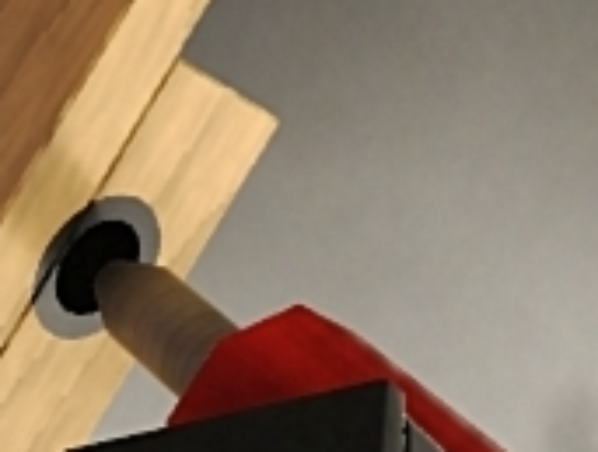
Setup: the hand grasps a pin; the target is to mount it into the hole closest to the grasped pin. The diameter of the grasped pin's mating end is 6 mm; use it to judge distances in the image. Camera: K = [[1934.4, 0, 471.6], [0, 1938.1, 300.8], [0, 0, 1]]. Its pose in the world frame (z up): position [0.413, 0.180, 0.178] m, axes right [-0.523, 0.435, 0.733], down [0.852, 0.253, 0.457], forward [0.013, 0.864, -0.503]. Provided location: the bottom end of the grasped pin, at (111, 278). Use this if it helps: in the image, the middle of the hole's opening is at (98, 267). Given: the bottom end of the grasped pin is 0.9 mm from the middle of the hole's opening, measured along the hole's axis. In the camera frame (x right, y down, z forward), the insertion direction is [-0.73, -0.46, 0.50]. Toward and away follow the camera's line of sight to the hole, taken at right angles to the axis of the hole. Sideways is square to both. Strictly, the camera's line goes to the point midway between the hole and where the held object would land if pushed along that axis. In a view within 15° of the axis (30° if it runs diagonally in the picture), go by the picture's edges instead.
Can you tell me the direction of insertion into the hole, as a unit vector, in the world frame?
[0.00, 0.00, -1.00]
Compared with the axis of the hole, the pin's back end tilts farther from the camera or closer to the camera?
Closer
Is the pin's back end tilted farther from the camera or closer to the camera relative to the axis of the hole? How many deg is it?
8° closer
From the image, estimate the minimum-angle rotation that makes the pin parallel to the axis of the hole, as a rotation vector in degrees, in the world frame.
[-8, -3, 0]
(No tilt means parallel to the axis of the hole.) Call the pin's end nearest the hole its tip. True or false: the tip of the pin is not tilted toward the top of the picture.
False
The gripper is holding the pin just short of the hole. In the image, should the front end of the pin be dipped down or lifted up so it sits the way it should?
down
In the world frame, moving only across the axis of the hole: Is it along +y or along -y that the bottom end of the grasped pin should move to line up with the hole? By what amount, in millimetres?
1 mm -y
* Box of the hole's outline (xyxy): [55, 219, 139, 315]
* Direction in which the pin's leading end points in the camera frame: [-0.64, -0.46, 0.62]
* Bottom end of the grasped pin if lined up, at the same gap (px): (107, 273)
